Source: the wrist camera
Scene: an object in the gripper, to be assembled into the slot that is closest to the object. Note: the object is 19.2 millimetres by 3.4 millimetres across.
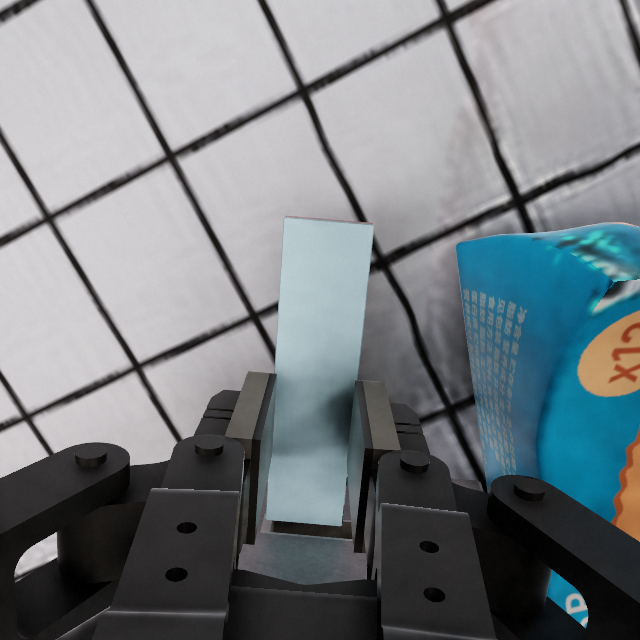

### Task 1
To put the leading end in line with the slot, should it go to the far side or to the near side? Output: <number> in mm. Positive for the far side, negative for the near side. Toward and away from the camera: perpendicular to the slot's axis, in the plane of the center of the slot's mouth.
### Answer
-0.2
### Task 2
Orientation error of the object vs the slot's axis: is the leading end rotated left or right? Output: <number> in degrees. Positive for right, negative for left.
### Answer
-1
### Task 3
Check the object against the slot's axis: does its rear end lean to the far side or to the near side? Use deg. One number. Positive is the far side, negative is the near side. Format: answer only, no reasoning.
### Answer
-3
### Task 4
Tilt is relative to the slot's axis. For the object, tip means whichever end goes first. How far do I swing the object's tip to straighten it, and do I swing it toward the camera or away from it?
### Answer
3°, toward the camera
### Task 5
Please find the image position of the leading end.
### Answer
x=304, y=518
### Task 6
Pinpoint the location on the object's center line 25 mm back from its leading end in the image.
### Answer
x=311, y=431
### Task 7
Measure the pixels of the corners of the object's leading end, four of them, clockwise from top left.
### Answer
x=266, y=511, x=342, y=518, x=342, y=526, x=265, y=519
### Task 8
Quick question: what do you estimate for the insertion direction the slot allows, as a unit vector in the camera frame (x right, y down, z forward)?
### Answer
[-0.06, 0.95, 0.30]
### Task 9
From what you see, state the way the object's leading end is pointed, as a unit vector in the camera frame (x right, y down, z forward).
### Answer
[-0.08, 0.93, 0.35]
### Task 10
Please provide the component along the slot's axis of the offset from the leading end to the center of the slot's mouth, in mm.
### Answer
2.1
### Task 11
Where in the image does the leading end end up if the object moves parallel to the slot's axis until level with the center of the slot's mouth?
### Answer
x=303, y=525
